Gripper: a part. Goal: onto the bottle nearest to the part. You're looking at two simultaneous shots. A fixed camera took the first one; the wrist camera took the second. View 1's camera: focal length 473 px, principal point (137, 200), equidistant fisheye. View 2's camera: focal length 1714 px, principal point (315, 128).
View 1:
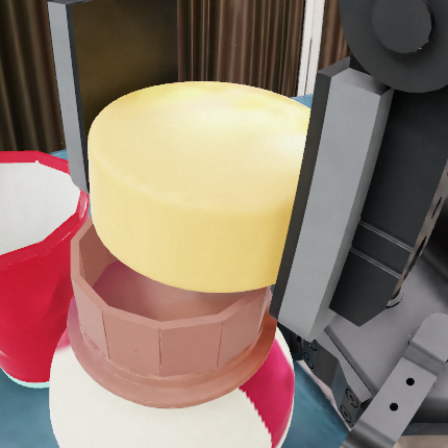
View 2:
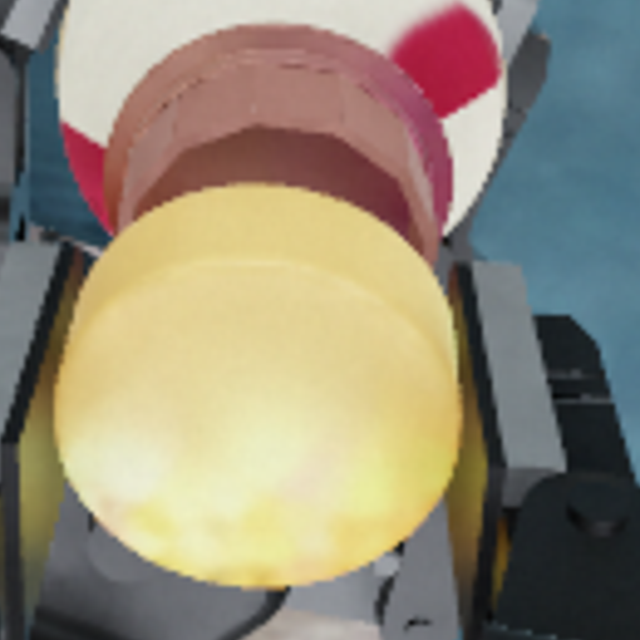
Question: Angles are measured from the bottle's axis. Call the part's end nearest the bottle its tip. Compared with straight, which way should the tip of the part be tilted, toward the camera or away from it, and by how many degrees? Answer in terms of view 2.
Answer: Away from the camera, 3°
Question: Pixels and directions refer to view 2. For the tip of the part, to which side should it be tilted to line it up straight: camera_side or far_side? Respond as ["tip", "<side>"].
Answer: ["tip", "far_side"]
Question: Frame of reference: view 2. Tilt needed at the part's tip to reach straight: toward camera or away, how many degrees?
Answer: Away, 3°
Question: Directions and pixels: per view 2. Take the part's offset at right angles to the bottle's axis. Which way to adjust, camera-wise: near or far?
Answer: Near.
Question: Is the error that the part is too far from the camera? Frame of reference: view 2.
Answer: Yes
